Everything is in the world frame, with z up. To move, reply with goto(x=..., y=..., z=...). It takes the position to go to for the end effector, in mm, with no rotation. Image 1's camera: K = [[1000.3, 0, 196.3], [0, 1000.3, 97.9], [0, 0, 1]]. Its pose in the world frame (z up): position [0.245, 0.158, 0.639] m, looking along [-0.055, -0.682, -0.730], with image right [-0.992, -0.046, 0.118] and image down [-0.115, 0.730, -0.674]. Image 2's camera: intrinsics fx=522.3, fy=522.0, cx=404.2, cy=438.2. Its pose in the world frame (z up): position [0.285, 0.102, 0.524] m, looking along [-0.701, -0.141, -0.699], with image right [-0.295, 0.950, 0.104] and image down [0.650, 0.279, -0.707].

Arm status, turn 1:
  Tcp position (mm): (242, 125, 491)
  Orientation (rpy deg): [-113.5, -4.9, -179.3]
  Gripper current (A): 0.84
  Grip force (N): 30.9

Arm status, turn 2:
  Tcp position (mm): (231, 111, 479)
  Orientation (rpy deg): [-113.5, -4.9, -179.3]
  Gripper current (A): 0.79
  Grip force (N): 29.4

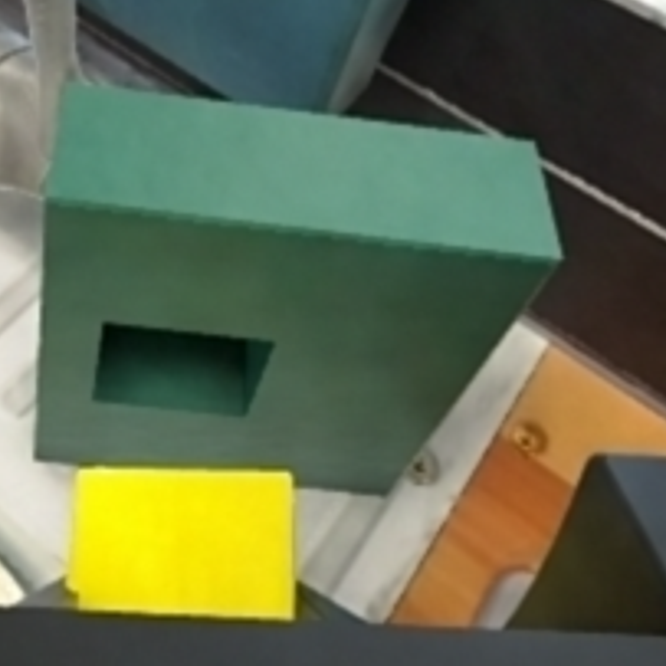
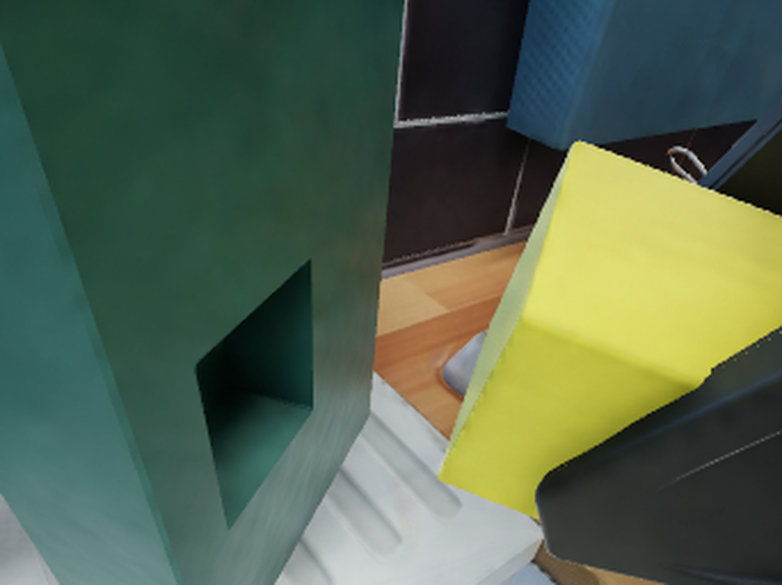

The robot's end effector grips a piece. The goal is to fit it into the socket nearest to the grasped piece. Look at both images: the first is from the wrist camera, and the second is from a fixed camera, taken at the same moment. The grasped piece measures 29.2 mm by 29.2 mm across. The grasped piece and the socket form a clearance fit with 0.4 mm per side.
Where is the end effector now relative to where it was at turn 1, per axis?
(-11, -14, -12)

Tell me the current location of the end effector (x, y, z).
(231, 111, 479)

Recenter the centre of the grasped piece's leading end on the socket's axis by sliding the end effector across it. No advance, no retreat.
goto(x=233, y=111, z=459)

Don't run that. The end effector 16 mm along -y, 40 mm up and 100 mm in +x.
goto(x=331, y=95, z=519)
